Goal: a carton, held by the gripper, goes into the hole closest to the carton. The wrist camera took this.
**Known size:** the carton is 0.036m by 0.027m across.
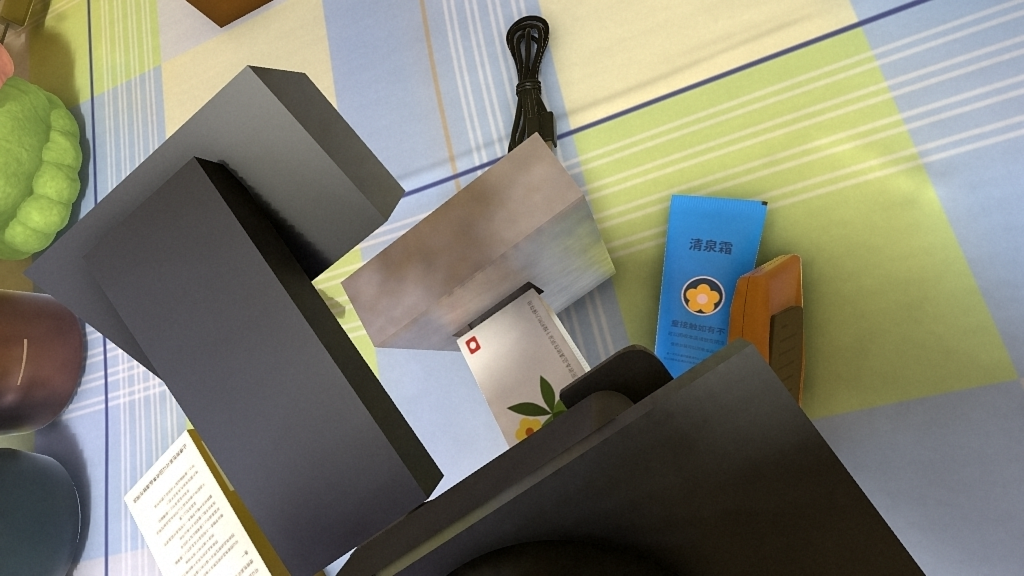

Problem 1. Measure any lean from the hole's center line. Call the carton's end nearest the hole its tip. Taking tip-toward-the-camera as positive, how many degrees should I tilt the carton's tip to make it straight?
13 degrees
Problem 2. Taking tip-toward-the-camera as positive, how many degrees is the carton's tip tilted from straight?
-13 degrees
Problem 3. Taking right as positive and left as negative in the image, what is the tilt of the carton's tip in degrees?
2°
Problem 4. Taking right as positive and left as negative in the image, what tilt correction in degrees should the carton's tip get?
-2°
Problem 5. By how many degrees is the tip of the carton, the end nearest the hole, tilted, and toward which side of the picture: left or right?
2° to the right
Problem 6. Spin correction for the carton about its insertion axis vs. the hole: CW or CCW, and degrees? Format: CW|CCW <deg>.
CCW 3
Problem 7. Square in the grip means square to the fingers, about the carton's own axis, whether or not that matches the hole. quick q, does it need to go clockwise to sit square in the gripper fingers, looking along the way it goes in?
no
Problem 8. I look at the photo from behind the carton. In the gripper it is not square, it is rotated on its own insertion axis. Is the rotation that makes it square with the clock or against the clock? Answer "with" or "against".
against
